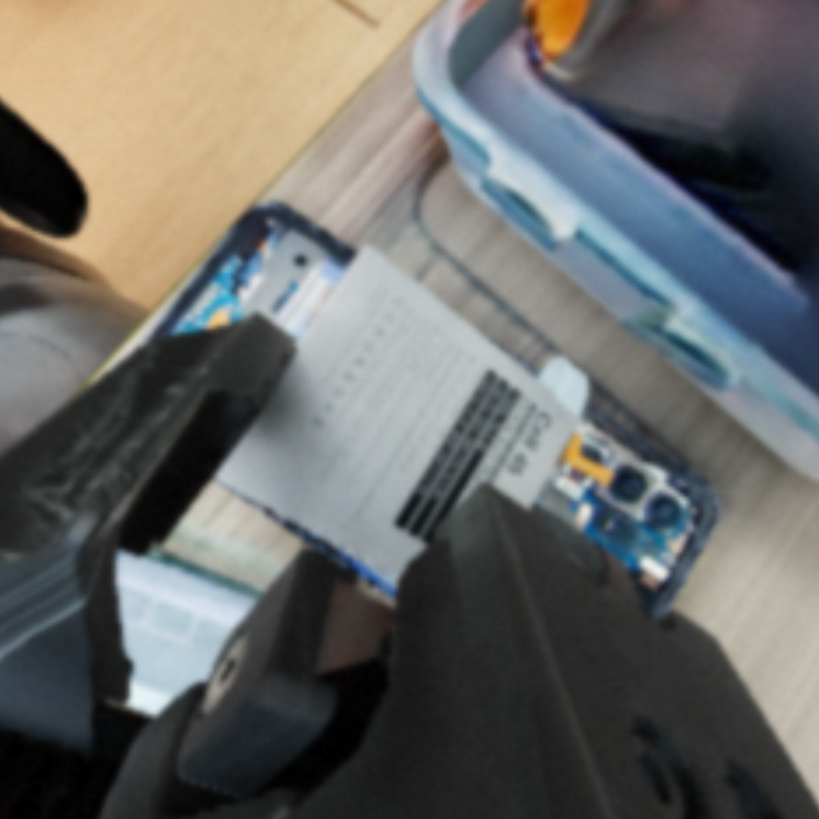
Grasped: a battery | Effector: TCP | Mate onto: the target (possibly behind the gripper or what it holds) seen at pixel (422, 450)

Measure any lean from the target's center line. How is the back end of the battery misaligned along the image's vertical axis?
Tilted down

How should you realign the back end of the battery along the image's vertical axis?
Tilt it up

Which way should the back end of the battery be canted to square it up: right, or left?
It should be canted left.
